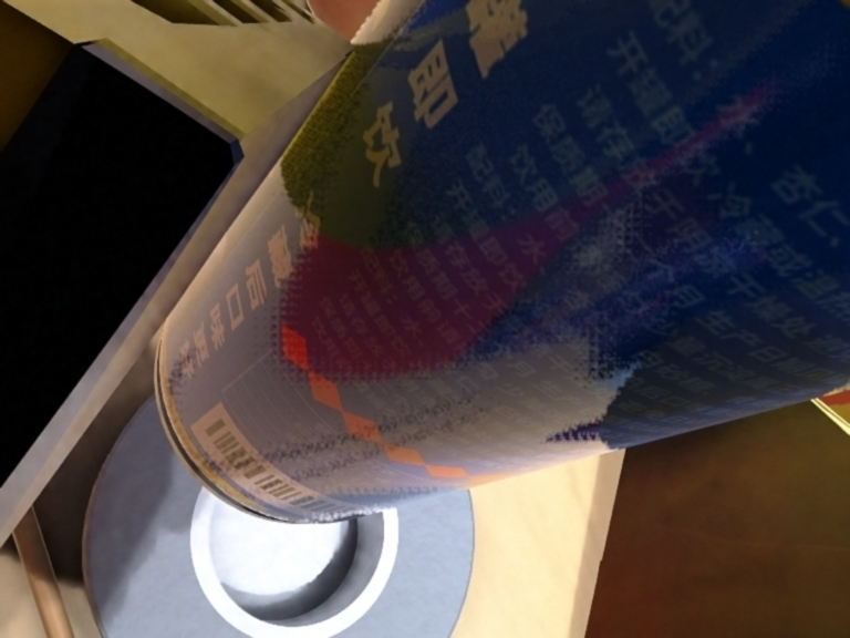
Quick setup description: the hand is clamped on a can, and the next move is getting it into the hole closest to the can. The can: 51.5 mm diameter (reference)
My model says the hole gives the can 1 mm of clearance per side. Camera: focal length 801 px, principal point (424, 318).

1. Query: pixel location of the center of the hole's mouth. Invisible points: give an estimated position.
(300, 530)
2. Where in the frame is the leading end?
(297, 380)
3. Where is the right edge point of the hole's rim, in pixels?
(384, 531)
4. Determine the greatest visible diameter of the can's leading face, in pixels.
280
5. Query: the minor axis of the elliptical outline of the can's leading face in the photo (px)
257
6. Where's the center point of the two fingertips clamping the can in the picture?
(515, 240)
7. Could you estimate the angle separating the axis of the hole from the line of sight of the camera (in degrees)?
16
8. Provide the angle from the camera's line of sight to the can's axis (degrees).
25
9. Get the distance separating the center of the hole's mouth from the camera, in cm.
24.8 cm
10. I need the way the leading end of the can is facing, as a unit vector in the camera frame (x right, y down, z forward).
[-0.49, 0.31, 0.82]
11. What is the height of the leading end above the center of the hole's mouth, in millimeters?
101.3
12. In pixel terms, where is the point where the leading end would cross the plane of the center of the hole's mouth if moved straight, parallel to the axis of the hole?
(204, 446)
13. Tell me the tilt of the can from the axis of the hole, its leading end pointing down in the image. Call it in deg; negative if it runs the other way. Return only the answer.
+4
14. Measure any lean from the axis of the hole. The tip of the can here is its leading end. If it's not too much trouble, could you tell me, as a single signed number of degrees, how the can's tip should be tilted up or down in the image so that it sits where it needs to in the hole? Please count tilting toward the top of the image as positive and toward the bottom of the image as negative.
+4°
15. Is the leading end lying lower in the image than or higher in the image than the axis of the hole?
Higher
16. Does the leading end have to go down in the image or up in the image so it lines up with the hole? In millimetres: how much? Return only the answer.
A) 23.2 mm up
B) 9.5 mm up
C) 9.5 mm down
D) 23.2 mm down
D
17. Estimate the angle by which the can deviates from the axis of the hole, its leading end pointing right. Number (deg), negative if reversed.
-5
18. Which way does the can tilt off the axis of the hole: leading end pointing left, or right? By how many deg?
5 degrees left
